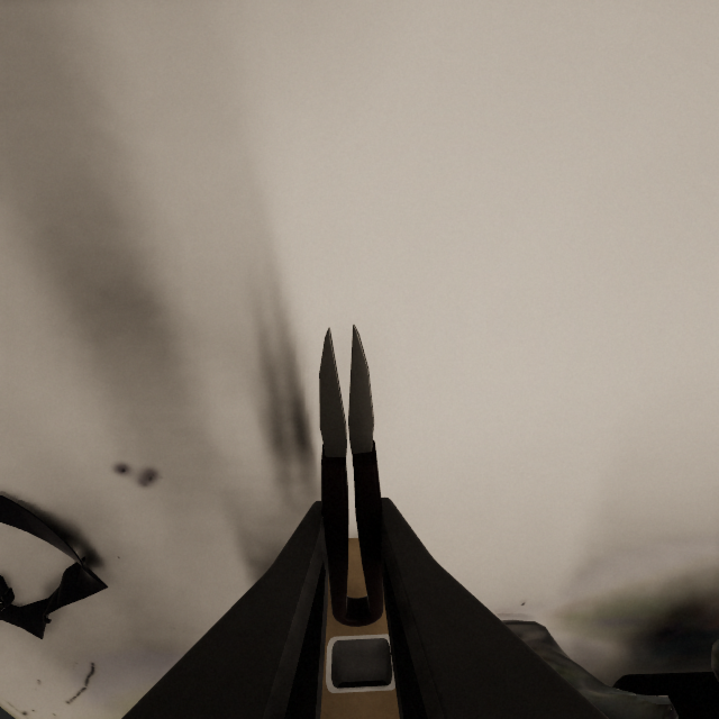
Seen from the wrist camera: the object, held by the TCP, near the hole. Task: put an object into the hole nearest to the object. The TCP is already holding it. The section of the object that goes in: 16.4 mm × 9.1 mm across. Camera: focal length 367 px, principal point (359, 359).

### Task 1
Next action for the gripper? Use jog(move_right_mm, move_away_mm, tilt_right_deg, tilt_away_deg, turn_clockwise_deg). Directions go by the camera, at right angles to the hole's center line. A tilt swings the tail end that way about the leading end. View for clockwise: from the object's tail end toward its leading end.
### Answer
jog(0.3, -1.9, 0, 1, 0)

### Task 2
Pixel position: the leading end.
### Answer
(358, 615)

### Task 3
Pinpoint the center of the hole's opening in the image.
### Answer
(361, 661)

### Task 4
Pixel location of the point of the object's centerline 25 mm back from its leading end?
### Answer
(355, 571)

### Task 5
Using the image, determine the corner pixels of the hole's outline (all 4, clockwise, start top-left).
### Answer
(332, 640), (389, 637), (393, 685), (330, 688)

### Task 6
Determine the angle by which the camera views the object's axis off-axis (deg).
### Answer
26

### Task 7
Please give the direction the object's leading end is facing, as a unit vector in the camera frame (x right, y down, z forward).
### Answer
[0.03, 0.87, 0.49]

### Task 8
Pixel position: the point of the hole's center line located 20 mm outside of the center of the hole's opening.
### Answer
(360, 633)

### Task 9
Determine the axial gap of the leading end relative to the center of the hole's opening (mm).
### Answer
27.7

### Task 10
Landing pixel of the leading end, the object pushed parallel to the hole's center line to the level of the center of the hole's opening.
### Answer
(360, 655)

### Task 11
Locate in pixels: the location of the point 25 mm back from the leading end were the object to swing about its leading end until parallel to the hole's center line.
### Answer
(356, 571)
